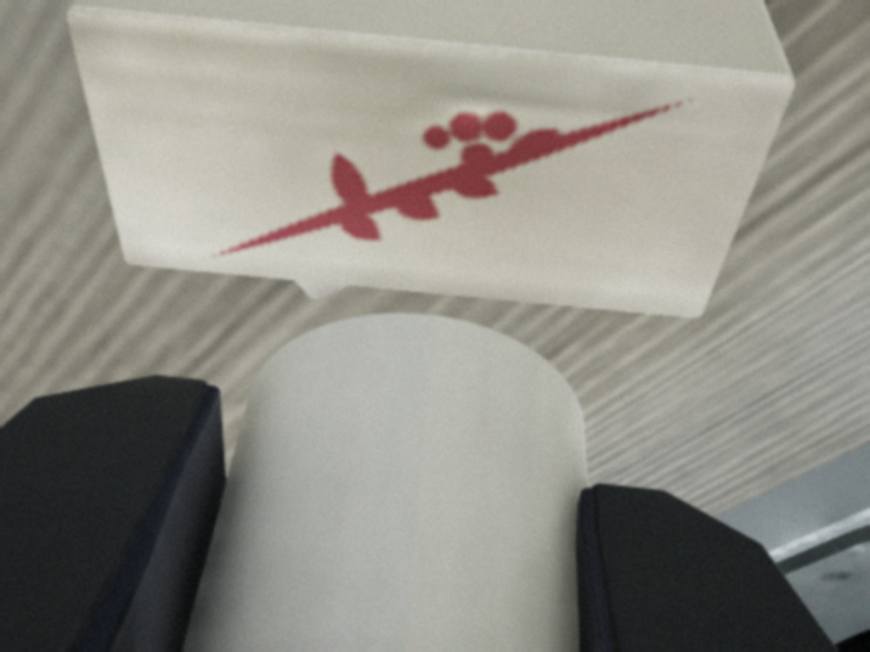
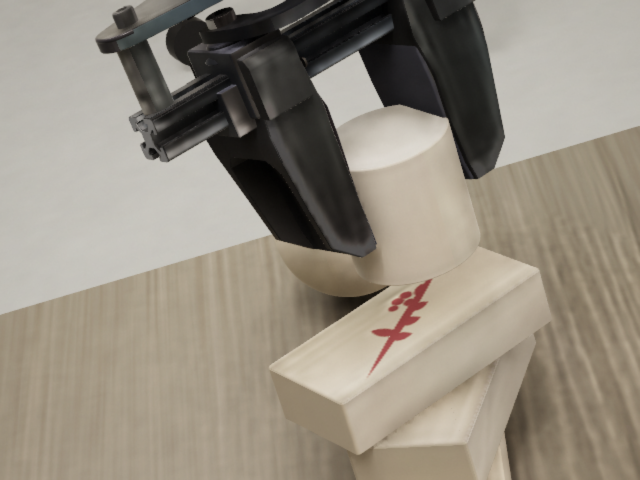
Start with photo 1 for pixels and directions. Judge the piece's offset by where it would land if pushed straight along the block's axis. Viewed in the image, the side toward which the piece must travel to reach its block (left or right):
Left

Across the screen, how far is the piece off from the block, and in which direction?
2 mm to the right

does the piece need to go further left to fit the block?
yes

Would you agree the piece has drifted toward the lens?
No

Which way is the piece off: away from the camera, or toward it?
away

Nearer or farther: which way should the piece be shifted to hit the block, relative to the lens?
Nearer
